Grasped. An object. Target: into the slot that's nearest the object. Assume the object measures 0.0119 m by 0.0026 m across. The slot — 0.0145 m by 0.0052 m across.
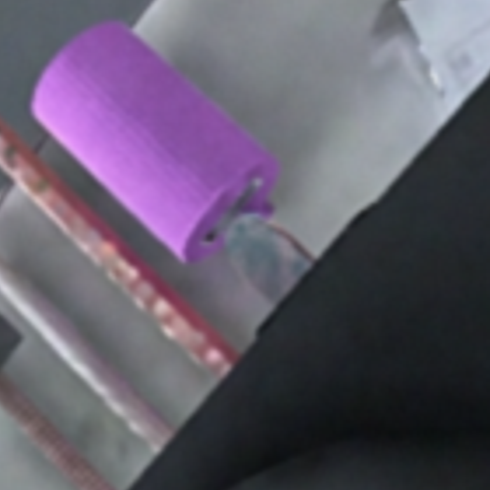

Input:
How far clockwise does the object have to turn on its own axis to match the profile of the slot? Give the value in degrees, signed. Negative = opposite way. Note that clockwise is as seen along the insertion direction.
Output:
12

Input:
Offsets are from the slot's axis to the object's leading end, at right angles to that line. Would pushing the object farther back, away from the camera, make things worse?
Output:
No

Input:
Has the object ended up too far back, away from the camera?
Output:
No
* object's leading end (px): (229, 222)
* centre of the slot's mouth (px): (232, 212)
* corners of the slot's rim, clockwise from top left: (253, 180), (261, 183), (211, 242), (201, 241)
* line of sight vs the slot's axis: 73°
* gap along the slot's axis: 2 mm
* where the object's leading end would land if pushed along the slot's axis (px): (219, 212)
